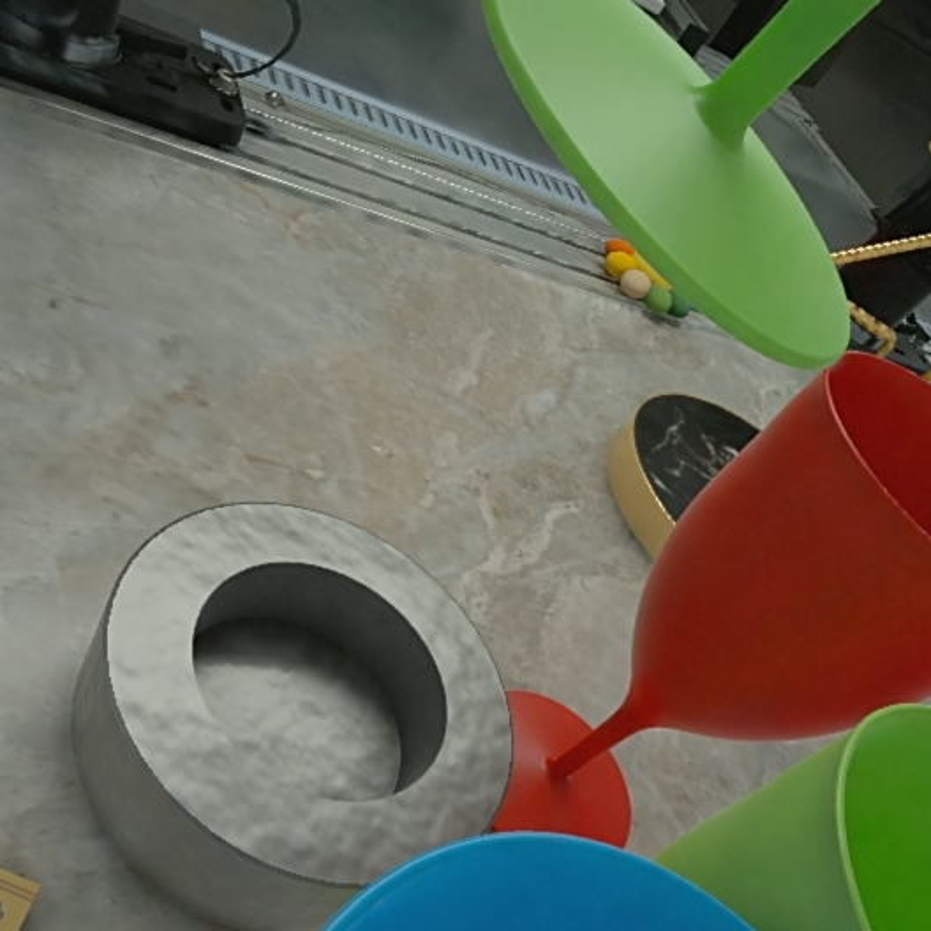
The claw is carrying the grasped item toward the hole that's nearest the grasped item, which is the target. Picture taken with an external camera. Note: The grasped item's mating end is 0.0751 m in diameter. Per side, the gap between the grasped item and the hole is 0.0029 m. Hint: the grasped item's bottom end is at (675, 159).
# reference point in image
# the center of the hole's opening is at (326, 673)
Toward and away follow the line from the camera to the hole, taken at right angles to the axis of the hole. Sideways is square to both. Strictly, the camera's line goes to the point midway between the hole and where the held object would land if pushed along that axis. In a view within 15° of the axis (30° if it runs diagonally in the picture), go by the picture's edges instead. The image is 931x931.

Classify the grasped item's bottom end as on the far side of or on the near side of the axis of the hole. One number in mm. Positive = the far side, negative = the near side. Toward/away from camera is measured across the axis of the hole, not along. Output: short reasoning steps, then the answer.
Lower end at (675, 159), hole at (326, 673)
Gap along the axis ≈ 159.2 mm
Pushed straight in, it lands at (274, 699)
Its miss has a component of 52.3 px to the near side
Scale that way ≈ 2.72 px/mm
Offset = 52.3 / 2.72 = 19.2 mm
Answer: -19.2

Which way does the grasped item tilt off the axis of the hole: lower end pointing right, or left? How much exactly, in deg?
9° left
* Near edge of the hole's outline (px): (256, 766)
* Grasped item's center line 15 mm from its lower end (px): (766, 67)
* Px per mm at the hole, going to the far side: 2.6
